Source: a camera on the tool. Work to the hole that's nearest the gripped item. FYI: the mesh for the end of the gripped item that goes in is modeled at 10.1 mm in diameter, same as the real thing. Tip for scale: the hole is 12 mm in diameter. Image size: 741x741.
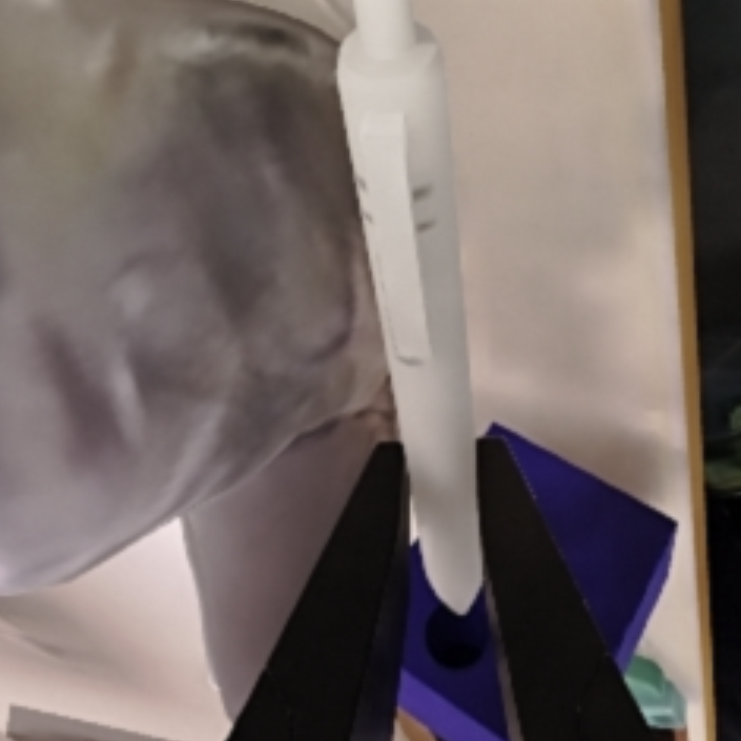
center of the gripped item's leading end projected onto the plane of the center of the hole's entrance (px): x=464, y=631
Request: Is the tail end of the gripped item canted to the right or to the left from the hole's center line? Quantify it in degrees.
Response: 0 degrees
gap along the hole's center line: 8.3 mm
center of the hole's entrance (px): x=456, y=633
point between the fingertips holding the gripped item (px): x=449, y=449
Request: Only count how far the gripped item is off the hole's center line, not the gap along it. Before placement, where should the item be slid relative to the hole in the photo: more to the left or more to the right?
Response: It should be slid more to the left.
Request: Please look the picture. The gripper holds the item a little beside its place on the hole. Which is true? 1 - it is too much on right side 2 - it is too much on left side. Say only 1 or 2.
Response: 1
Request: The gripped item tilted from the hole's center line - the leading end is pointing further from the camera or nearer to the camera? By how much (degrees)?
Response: 1 degree further
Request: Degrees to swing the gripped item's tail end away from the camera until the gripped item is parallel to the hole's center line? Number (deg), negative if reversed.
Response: 1
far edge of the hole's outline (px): x=451, y=600
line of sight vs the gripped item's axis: 20 degrees
